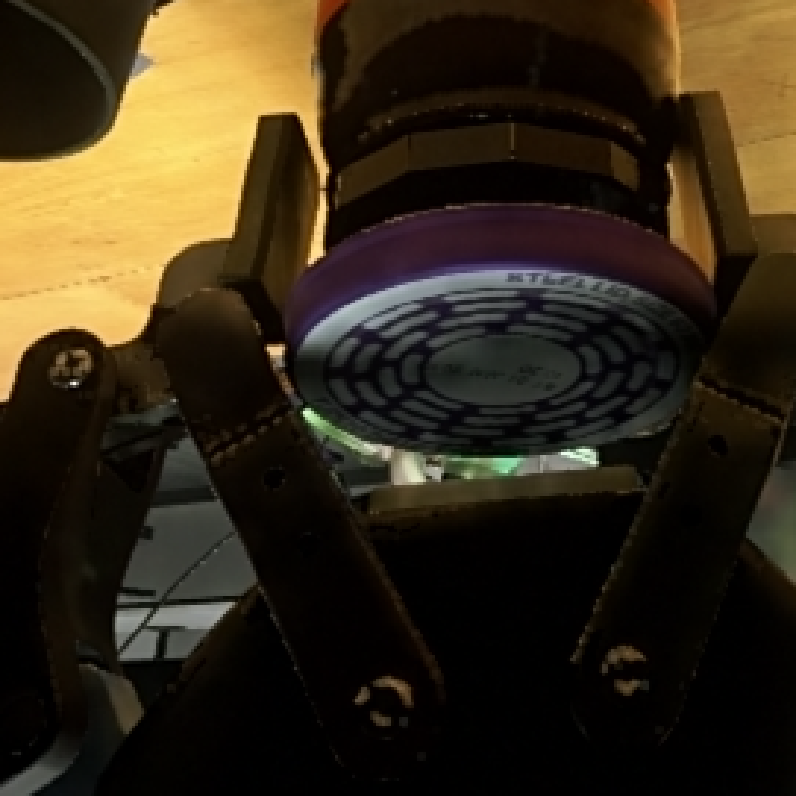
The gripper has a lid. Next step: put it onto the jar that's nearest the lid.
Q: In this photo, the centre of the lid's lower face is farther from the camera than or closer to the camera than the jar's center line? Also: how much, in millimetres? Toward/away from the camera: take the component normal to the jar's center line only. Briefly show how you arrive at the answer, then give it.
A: Leading end at (501, 328), jar at (498, 252)
Gap along the axis ≈ 16.0 mm
Pushed straight on, it lands at (499, 237)
Its miss has a component of 15.4 px closer to the camera
Scale that way ≈ 2.59 px/mm
Offset = 15.4 / 2.59 = 5.9 mm
So: Closer, 5.9 mm
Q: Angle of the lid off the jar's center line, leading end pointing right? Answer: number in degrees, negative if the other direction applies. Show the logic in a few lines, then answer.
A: Leading end at (501, 328)
10 mm back along its center line: (502, 387)
If it were straight, that would be at (502, 390)
The difference has a component of 1.0 px right
At about 6.59 px/mm, that's 1.0 / 6.59 = 0.2 mm
Its back end leans asin(0.2 / 10) = 1° that way, so its leading end points left
So: -1
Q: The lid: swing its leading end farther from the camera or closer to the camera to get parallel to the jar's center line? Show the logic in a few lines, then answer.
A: If it were straight, the lid would be seen about 69° from end-on
It's seen about 61° from end-on
Its back end leans 69 - 61 = 8° closer to the camera, so its leading end points farther from the camera
So: Closer
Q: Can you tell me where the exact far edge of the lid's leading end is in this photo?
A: (502, 415)
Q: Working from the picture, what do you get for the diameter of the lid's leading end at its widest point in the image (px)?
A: 429 px
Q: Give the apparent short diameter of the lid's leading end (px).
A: 214 px
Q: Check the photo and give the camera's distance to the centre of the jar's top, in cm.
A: 15.2 cm
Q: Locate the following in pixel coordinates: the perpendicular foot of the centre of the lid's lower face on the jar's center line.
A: (499, 341)
